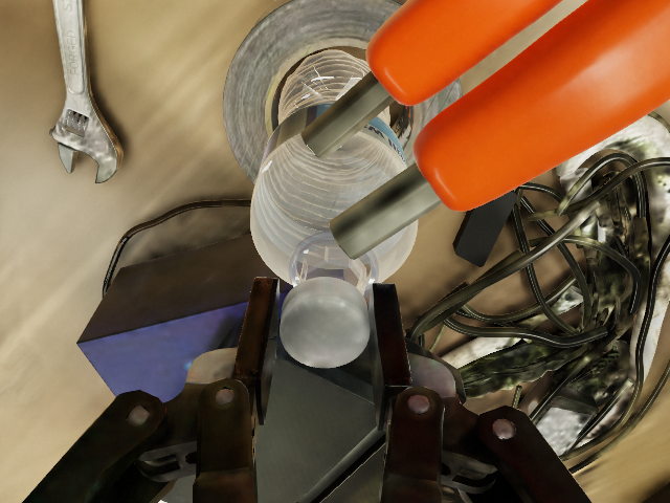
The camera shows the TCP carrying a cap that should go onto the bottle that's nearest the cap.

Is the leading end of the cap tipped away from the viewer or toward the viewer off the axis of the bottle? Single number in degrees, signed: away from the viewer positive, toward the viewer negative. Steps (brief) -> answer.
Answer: If it were straight, the cap would be seen about 39° from end-on
It's seen about 39° from end-on
Its back end leans 39 - 39 = 0°
Answer: 0
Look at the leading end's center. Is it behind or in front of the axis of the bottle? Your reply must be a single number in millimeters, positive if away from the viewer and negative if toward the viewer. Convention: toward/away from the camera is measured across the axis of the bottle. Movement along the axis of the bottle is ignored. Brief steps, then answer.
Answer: Leading end at (324, 313), bottle at (332, 287)
Gap along the axis ≈ 8.1 mm
Pushed straight on, it lands at (325, 296)
Its miss has a component of 9.2 px away from the viewer
Scale that way ≈ 2.57 px/mm
Offset = 9.2 / 2.57 = 3.6 mm
Answer: 3.6
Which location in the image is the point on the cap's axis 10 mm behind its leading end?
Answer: (324, 334)
